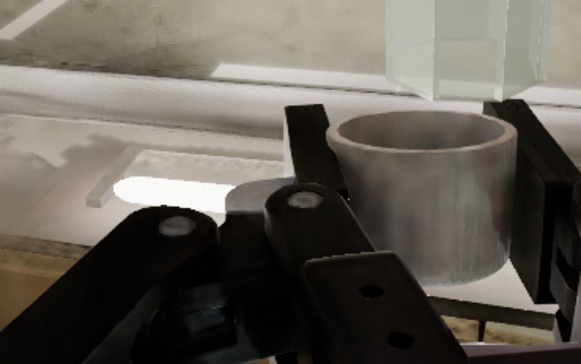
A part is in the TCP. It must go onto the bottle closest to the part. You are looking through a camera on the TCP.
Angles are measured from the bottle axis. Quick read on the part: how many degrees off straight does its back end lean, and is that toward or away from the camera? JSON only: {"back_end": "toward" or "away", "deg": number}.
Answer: {"back_end": "toward", "deg": 15}
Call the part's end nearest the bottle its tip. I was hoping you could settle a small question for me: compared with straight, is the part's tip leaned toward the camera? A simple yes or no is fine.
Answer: No
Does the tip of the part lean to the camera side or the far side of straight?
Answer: It leans to the far side, by 15°.
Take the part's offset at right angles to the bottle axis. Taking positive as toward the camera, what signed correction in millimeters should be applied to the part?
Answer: -2 mm
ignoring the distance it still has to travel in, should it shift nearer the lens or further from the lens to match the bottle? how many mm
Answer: further from the lens, 2 mm
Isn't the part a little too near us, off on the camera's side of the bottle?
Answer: Yes
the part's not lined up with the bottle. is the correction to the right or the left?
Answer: to the right
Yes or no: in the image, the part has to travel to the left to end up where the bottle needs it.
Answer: No
